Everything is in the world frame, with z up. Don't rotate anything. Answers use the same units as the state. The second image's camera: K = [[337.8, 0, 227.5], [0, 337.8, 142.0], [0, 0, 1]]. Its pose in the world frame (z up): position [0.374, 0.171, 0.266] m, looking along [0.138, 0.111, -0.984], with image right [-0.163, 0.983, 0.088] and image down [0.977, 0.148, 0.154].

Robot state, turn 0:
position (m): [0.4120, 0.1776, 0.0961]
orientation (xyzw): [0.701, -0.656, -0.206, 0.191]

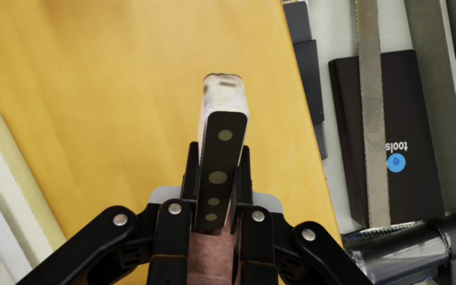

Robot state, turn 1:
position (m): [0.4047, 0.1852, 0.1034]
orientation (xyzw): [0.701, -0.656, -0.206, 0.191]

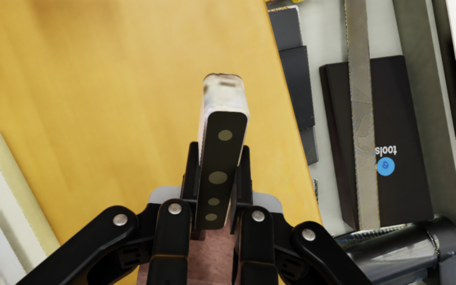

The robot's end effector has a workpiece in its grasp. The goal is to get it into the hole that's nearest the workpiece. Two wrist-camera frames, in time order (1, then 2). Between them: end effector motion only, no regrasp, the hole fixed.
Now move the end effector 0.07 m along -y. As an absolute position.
[0.4047, 0.1152, 0.1034]
